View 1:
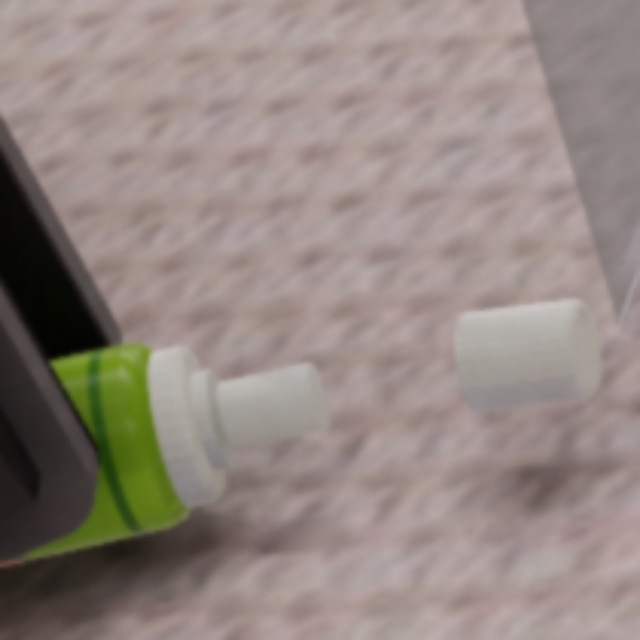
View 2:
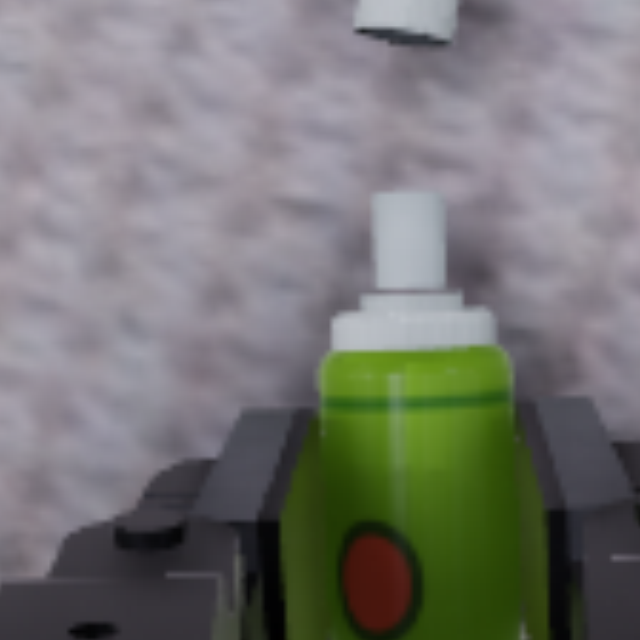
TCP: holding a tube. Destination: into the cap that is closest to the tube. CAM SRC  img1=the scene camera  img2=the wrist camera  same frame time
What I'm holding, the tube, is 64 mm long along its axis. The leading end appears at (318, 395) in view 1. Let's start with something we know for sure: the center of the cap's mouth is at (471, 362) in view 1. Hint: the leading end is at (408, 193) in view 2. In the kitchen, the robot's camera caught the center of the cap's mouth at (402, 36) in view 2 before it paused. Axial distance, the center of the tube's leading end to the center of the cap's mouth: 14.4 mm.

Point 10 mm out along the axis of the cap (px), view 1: (369, 375)
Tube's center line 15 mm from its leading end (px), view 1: (163, 431)
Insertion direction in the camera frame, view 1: [0.95, -0.11, -0.30]
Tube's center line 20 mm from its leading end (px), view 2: (417, 408)
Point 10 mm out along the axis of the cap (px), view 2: (387, 142)
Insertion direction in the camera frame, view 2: [0.14, -0.97, 0.21]
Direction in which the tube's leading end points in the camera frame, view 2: [-0.04, -0.98, 0.19]
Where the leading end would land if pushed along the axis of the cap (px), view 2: (430, 40)
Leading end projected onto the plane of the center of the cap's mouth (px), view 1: (465, 377)

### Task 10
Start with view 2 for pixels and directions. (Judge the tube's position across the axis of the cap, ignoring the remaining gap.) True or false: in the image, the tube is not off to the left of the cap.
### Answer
True

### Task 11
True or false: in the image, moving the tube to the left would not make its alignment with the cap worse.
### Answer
True

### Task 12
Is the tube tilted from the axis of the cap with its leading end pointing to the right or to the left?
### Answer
Left

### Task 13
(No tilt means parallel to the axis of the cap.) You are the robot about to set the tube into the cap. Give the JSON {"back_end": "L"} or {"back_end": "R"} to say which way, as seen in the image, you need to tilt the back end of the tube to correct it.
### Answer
{"back_end": "L"}

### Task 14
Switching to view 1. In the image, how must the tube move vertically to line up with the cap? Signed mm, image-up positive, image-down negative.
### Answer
+1.3 mm

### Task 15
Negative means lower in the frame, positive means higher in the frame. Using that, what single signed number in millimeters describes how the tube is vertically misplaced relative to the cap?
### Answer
-1.3 mm

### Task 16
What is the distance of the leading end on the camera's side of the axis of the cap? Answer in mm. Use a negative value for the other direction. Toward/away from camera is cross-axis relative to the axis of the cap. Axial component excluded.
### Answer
+2.2
